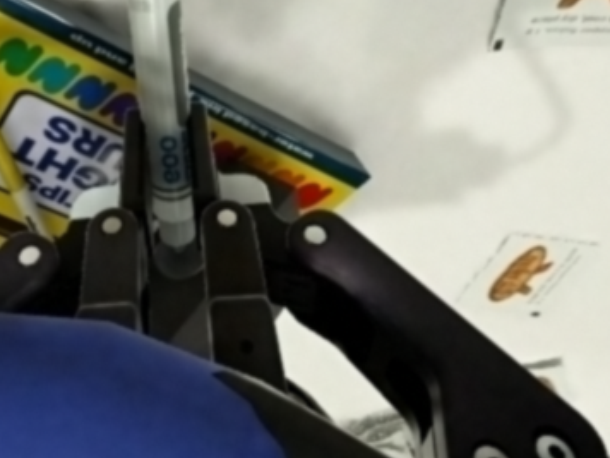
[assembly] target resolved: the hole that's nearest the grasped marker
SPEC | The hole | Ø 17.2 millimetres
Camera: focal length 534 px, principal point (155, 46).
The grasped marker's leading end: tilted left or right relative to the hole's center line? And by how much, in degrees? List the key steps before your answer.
Leading end at (179, 251)
50 mm back along its center line: (166, 121)
If it were straight, that would be at (148, 138)
The difference has a component of 22.2 px right
At about 3.49 px/mm, that's 22.2 / 3.49 = 6.4 mm
Its tail end leans asin(6.4 / 50) = 7° that way, so its leading end points left
Final answer: Left, 7°
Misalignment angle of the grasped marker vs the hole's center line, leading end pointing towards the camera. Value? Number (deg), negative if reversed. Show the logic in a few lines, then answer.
Leading end at (179, 251)
50 mm back along its center line: (166, 121)
If it were straight, that would be at (148, 138)
The difference has a component of 12.8 px away from the camera
At about 2.26 px/mm, that's 12.8 / 2.26 = 5.7 mm
Its tail end leans asin(5.7 / 50) = 7° that way, so its leading end points towards the camera
Final answer: 7
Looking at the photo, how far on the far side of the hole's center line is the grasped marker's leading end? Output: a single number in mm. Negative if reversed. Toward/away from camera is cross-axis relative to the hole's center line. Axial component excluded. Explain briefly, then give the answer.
Leading end at (179, 251), hole at (181, 253)
Gap along the axis ≈ 0.7 mm
Pushed straight in, it lands at (179, 252)
Its miss has a component of 1.2 px away from the camera
Scale that way ≈ 2.57 px/mm
Offset = 1.2 / 2.57 = 0.5 mm
Final answer: 0.5
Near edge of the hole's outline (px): (187, 275)
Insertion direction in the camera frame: [0.20, 0.83, 0.52]
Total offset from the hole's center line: 0.5 mm
